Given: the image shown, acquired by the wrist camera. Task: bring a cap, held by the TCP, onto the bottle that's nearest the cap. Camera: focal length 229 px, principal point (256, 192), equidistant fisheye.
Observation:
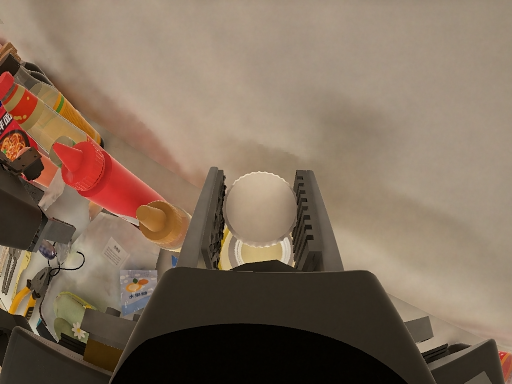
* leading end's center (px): (259, 213)
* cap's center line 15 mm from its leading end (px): (261, 207)
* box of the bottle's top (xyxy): [235, 223, 290, 277]
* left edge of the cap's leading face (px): (225, 213)
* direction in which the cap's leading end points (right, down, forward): [-0.02, 0.27, 0.96]

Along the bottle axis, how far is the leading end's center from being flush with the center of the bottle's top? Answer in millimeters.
Unclear from nearly end-on: roughly 2 to 13 mm. A side view would settle it.
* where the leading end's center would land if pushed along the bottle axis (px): (259, 215)
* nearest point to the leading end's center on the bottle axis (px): (263, 249)
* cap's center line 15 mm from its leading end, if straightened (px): (261, 205)

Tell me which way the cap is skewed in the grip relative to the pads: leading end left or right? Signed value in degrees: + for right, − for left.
-1

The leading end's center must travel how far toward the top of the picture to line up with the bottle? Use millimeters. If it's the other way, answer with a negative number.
-15.9

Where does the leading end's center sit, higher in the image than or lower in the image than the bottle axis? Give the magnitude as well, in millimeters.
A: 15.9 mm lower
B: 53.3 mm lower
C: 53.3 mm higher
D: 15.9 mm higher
D
